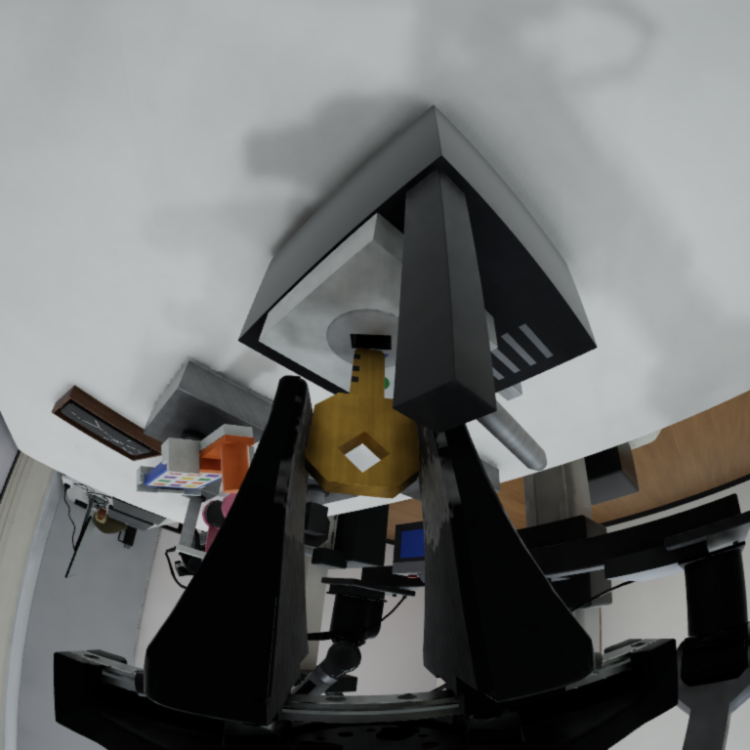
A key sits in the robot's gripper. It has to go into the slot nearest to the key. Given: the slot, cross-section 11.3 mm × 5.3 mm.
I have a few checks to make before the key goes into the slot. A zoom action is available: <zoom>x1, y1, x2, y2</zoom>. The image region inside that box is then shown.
<zoom>290, 290, 460, 460</zoom>
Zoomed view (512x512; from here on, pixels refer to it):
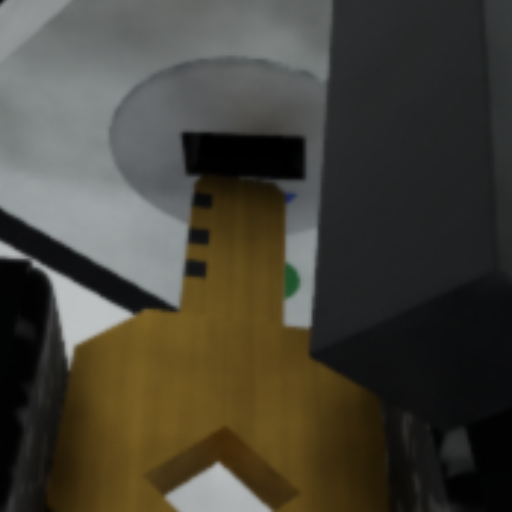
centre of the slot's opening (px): (244, 156)
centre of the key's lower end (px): (239, 184)
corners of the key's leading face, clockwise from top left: (200, 168), (281, 178), (277, 200), (197, 190)
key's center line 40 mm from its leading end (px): (220, 466)
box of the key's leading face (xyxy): [197, 168, 281, 200]
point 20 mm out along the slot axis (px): (225, 309)
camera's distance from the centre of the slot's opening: 12.8 cm
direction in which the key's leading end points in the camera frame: [0.03, -0.64, 0.76]
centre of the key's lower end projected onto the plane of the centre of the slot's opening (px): (240, 172)

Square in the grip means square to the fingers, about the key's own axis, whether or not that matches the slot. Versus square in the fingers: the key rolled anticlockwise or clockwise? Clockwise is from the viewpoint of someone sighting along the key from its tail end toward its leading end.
clockwise

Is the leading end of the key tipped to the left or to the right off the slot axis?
left

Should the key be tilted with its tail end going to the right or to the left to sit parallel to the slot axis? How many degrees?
left, 2°

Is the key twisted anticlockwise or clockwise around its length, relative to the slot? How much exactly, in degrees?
clockwise, 9°

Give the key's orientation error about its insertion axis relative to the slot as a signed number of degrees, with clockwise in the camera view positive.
9°

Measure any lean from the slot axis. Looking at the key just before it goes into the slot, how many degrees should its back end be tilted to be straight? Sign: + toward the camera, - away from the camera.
-15°

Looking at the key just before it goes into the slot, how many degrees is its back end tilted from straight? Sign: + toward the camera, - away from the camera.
+15°

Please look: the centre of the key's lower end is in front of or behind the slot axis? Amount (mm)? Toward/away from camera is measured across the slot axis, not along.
behind, 2.8 mm

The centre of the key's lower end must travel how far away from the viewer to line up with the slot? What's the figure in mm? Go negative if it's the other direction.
-2.8
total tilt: 15°
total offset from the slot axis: 2.8 mm
